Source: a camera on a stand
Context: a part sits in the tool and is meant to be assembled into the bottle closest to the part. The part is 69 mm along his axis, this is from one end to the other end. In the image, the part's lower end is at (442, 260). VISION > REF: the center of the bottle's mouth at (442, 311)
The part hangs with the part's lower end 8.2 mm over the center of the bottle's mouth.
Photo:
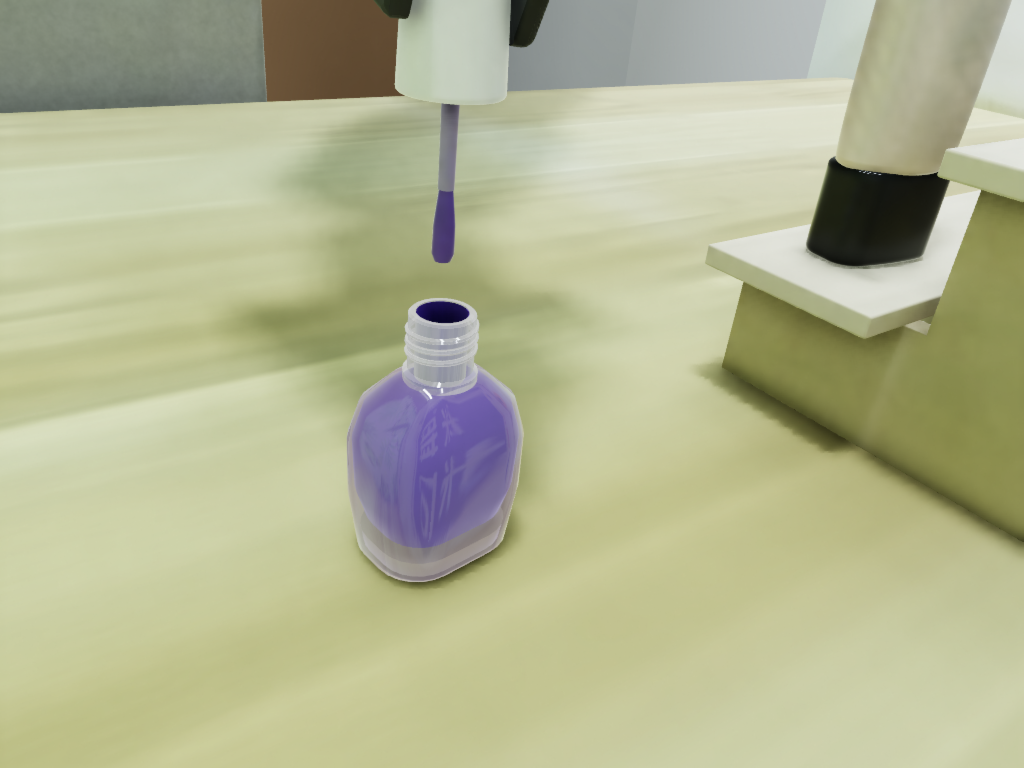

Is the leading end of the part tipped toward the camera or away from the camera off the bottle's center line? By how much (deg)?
0°
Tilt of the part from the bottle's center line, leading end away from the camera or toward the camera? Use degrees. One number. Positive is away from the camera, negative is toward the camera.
0
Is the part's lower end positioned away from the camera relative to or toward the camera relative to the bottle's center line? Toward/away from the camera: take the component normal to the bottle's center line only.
away
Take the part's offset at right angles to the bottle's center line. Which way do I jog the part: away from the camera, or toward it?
toward
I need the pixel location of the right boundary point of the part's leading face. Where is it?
(454, 261)
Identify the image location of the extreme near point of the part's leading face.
(442, 264)
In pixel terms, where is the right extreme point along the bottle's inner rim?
(469, 312)
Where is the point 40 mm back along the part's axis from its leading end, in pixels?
(455, 6)
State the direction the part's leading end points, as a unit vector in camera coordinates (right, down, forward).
[-0.09, 0.87, 0.49]
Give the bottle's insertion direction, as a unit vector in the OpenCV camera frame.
[-0.09, 0.86, 0.50]
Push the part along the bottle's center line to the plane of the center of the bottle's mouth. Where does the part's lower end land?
(440, 304)
